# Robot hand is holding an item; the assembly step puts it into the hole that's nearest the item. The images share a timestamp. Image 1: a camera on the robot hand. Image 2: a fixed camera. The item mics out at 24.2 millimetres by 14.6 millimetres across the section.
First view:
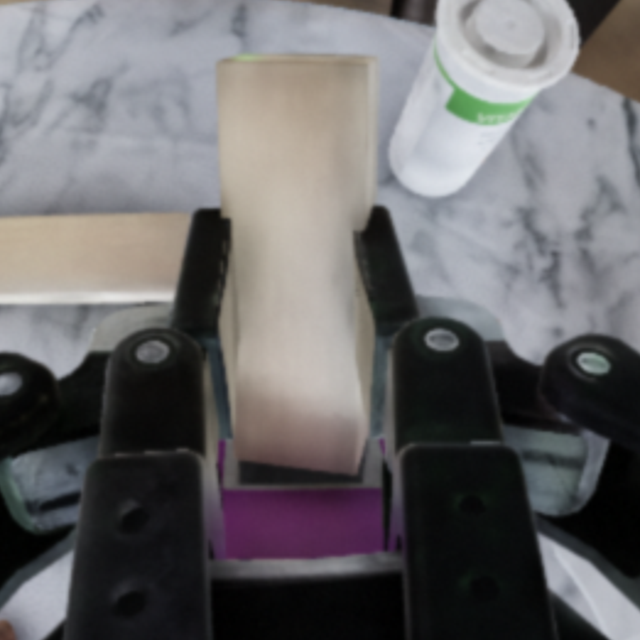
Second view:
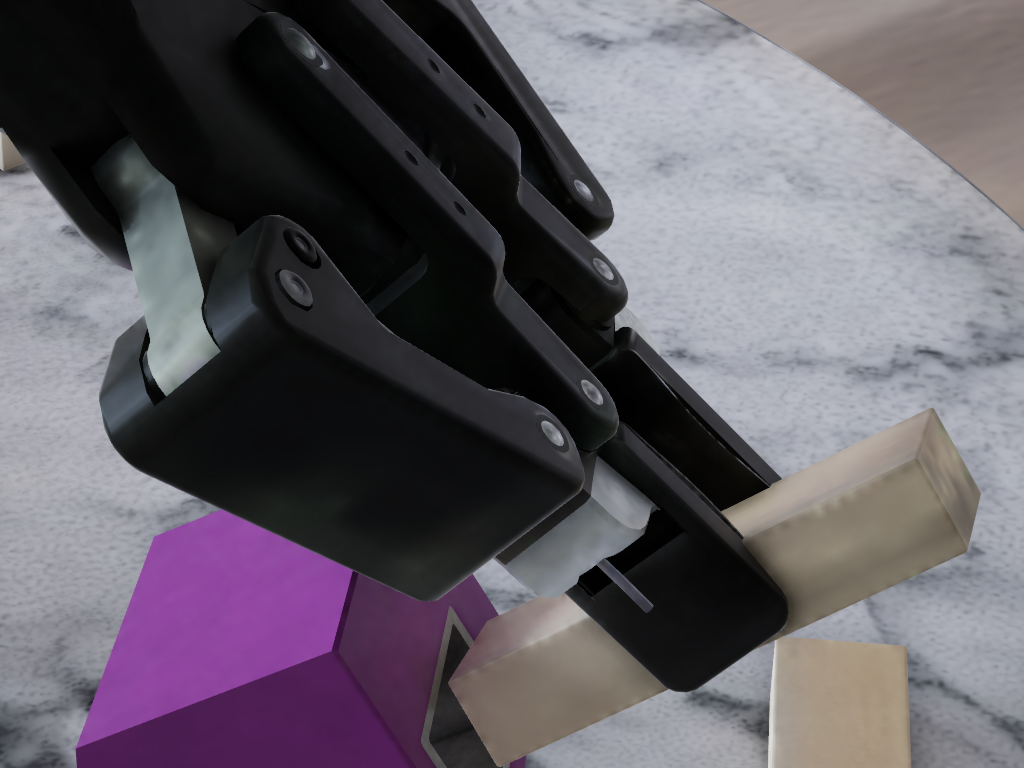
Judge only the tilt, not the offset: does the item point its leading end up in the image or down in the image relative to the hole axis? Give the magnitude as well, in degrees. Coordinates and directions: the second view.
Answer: Down, 5°
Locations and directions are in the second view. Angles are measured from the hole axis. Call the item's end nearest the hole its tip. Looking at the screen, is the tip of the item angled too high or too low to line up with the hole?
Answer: Too low
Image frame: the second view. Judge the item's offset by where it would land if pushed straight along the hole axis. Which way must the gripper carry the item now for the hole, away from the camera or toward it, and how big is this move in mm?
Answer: Away from the camera, 1.3 mm.
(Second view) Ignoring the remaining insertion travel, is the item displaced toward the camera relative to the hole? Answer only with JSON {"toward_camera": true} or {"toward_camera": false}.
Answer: {"toward_camera": true}
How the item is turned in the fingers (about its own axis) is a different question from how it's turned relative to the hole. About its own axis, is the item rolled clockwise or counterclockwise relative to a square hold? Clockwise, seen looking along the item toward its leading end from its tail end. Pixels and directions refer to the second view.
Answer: Clockwise
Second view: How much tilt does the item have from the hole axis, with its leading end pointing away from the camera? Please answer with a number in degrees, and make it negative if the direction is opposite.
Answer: 1
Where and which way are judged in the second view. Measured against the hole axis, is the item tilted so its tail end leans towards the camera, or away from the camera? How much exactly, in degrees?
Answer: Towards, 1°
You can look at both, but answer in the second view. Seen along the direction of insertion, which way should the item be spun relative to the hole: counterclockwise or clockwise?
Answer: It should be spun counterclockwise.
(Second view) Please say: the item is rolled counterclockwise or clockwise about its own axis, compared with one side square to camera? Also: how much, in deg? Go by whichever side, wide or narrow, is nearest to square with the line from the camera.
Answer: Counterclockwise, 14°
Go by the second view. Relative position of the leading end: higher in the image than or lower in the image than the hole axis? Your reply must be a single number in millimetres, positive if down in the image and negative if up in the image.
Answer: -3.5
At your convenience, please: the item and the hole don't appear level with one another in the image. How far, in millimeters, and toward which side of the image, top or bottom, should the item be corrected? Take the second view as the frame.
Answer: Toward the bottom, 3.5 mm
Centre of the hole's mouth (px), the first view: (304, 460)
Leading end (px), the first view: (302, 447)
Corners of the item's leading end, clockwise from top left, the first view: (254, 420), (367, 434), (356, 476), (233, 460)
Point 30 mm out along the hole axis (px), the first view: (308, 324)
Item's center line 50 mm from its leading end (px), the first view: (300, 203)
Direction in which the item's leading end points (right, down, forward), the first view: [0.00, 0.91, 0.41]
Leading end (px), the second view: (491, 693)
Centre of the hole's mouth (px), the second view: (471, 726)
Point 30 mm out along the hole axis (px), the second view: (654, 659)
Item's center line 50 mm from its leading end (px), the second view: (791, 552)
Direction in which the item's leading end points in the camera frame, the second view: [-0.84, 0.43, 0.33]
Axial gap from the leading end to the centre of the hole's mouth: 5.2 mm
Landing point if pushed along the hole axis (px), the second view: (460, 704)
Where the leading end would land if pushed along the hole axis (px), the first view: (301, 469)
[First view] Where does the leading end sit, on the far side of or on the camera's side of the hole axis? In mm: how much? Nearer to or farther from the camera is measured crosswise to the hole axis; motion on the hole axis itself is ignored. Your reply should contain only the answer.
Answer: Camera's side, 3.7 mm
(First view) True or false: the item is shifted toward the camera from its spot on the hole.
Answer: True
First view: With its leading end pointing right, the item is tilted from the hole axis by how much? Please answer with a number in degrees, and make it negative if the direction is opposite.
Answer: 1
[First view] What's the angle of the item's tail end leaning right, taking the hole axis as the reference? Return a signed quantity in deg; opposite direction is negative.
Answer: -1
